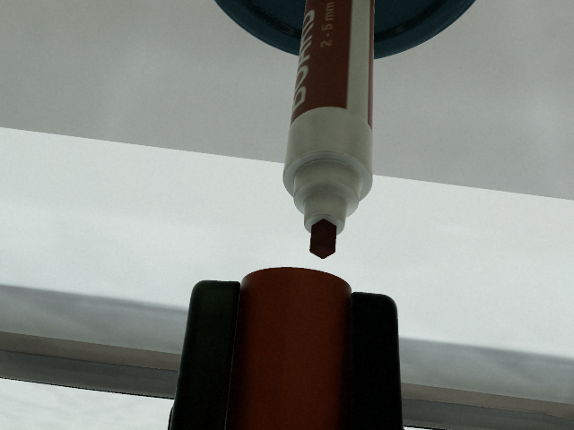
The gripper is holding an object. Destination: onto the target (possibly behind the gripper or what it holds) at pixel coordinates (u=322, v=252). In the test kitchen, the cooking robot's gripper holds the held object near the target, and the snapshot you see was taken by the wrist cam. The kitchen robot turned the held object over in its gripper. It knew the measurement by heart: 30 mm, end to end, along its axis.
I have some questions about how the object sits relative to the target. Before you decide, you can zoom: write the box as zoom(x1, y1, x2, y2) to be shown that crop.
zoom(90, 120, 400, 430)
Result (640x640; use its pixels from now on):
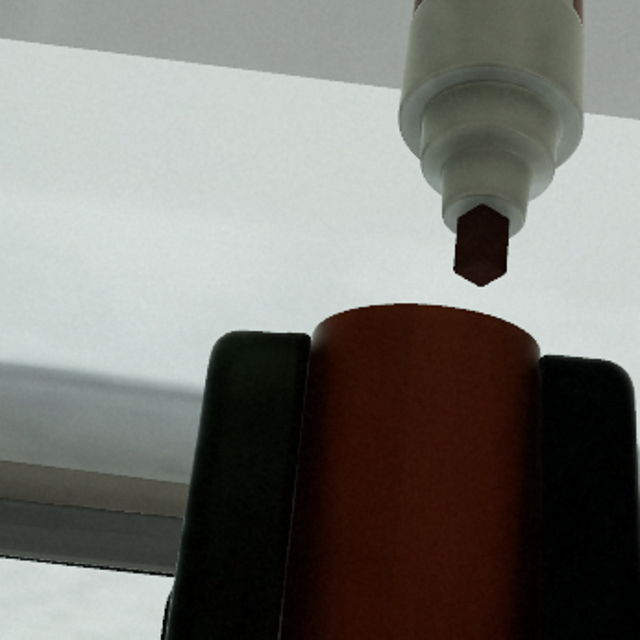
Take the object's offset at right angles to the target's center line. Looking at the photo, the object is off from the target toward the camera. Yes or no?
Yes
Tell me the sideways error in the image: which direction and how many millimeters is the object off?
Left, 4.0 mm
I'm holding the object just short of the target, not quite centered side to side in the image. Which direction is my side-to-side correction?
Rightward.
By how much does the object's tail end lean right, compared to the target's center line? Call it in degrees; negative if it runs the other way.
1
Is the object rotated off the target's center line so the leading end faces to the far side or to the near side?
near side
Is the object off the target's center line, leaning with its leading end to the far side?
no
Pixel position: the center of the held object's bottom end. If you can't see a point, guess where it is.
[426, 343]
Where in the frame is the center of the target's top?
[479, 273]
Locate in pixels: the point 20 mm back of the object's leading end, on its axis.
[407, 603]
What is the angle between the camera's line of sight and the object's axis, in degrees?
71 degrees
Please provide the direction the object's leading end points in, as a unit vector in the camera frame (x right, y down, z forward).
[0.07, -0.90, 0.43]
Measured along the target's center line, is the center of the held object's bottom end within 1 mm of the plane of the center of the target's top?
no
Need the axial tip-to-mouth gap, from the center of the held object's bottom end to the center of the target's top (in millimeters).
11.8 mm
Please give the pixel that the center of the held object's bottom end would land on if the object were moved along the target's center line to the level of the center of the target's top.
[437, 224]
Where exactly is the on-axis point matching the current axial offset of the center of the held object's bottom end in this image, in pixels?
[471, 390]
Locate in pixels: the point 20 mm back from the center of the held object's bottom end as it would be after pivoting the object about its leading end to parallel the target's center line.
[402, 585]
